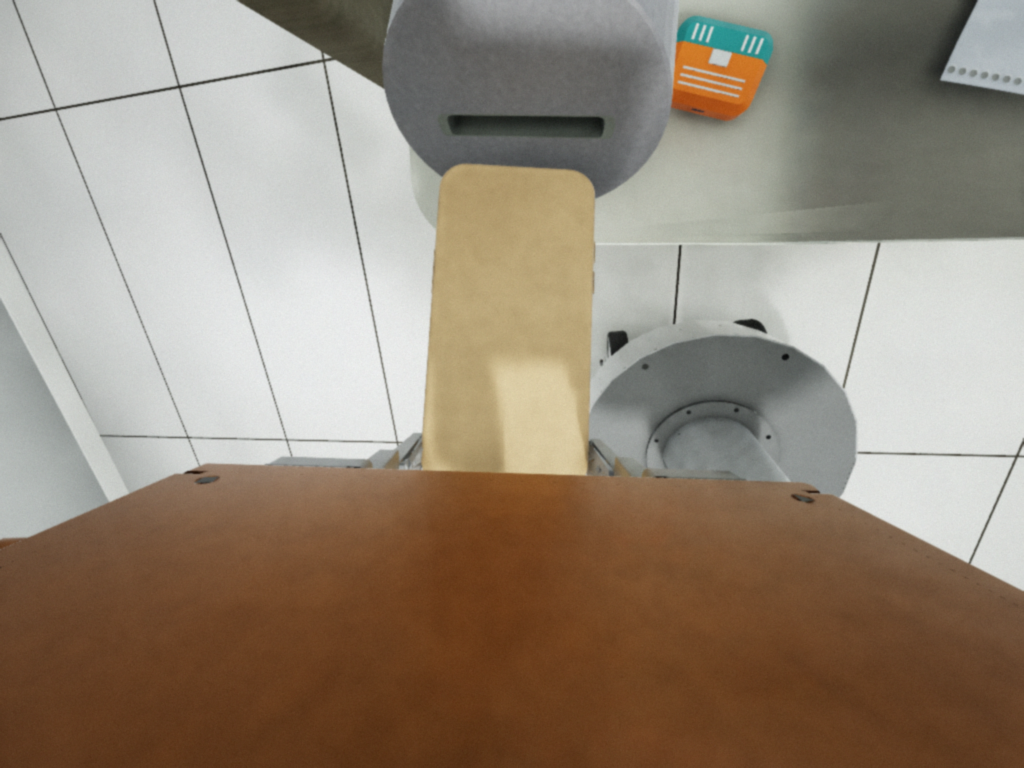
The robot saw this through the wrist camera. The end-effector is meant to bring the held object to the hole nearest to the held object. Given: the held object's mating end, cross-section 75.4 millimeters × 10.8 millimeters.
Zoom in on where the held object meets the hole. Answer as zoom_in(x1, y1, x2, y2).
zoom_in(250, 0, 750, 500)
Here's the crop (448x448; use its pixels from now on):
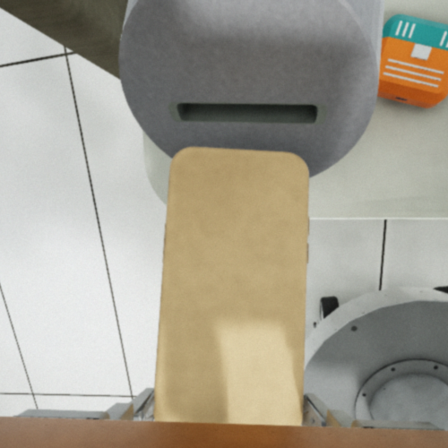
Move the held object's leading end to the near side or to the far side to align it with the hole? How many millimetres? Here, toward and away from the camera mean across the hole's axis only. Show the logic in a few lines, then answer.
Leading end at (240, 153), hole at (245, 113)
Gap along the axis ≈ 20.7 mm
Pushed straight in, it lands at (245, 119)
Its miss has a component of 6.4 px to the far side
Scale that way ≈ 1.48 px/mm
Offset = 6.4 / 1.48 = 4.3 mm
Answer: 4.3 mm to the near side
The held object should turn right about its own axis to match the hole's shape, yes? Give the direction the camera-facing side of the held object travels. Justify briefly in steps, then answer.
Across its leading end, its midline runs from (184, 150) to (296, 156)
Matched to the hole, that would run from (186, 155) to (297, 151)
So it's rolled about 8° right
Answer: no
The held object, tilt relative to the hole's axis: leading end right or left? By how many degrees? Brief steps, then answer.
Leading end at (240, 153)
50 mm back along its center line: (236, 241)
If it were straight, that would be at (229, 238)
The difference has a component of 7.6 px right
At about 1.89 px/mm, that's 7.6 / 1.89 = 4.0 mm
Its tail end leans asin(4.0 / 50) = 5° that way, so its leading end points left
Answer: 5° left
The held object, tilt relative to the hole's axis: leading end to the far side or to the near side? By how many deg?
2° to the near side
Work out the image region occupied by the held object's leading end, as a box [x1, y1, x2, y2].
[184, 144, 296, 162]
